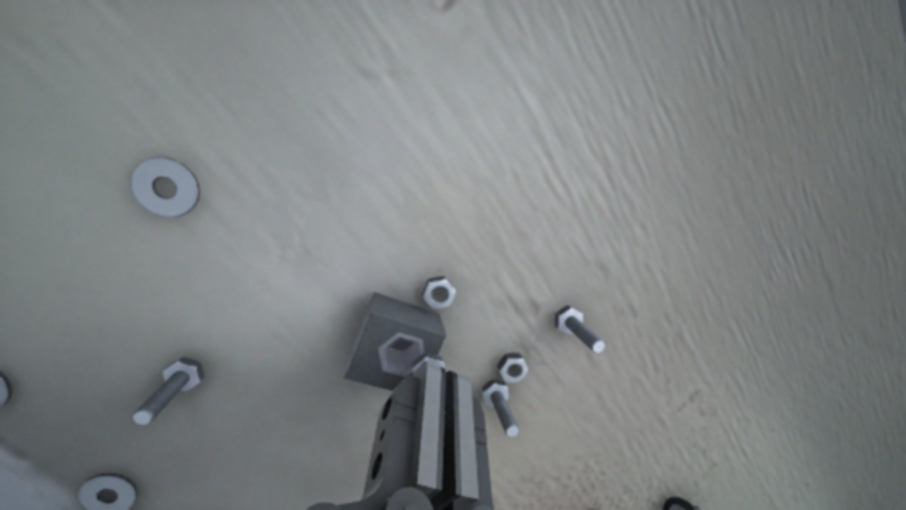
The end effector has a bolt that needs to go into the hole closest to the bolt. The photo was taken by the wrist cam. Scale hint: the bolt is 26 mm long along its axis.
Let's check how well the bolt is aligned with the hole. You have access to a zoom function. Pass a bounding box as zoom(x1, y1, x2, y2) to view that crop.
zoom(350, 300, 500, 450)
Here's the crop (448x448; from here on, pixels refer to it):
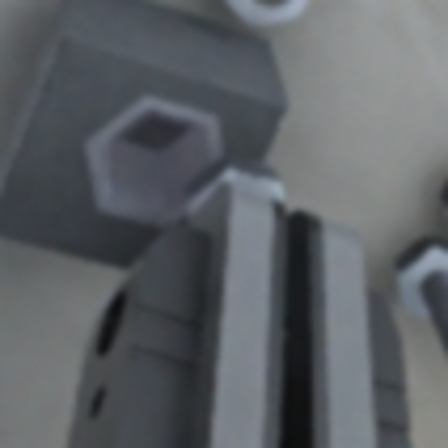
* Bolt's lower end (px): [232, 198]
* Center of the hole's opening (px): [157, 163]
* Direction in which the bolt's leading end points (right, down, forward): [-0.20, -0.26, 0.94]
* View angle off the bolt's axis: 34°
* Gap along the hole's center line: 2 mm
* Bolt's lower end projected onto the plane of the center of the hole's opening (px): [231, 190]
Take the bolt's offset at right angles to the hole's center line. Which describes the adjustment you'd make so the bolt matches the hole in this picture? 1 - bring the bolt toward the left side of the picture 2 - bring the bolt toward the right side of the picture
1
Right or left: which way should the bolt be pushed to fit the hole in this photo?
It should be pushed to the left.
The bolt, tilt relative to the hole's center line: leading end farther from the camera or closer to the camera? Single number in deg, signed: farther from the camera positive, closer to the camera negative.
-1
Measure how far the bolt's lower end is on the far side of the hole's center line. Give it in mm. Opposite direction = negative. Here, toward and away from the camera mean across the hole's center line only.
+6
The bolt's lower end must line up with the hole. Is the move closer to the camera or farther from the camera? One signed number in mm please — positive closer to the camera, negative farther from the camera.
+6
